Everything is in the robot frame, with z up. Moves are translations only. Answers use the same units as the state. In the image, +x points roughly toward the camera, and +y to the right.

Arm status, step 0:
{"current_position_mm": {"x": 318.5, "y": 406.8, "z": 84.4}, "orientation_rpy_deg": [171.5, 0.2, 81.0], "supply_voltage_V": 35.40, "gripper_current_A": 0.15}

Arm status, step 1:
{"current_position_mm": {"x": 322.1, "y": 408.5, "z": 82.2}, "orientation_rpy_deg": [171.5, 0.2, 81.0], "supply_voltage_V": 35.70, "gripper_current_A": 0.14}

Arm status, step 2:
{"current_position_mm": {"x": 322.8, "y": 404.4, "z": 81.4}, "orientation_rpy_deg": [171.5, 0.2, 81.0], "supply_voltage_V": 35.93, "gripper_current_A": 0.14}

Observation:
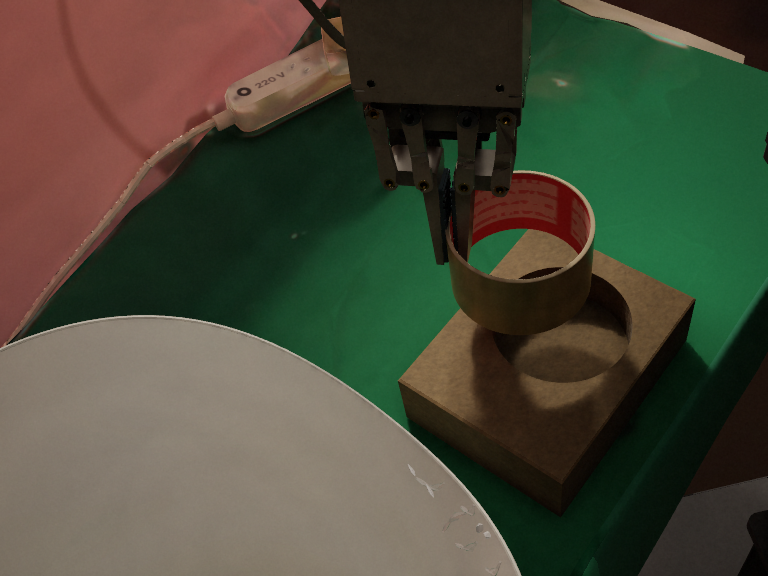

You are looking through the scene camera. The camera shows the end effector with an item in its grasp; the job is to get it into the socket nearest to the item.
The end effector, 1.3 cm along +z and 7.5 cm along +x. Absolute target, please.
{"x": 397.8, "y": 404.4, "z": 94.4}
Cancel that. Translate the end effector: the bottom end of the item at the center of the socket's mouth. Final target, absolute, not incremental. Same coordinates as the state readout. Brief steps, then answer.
Now at {"x": 322.8, "y": 404.4, "z": 81.4}
Move by {"x": 11.2, "y": 23.1, "z": -31.5}
x: 322.8 + 11.2 = 334.0
y: 404.4 + 23.1 = 427.5
z: 81.4 - 31.5 = 49.9
=> {"x": 334.0, "y": 427.5, "z": 49.9}
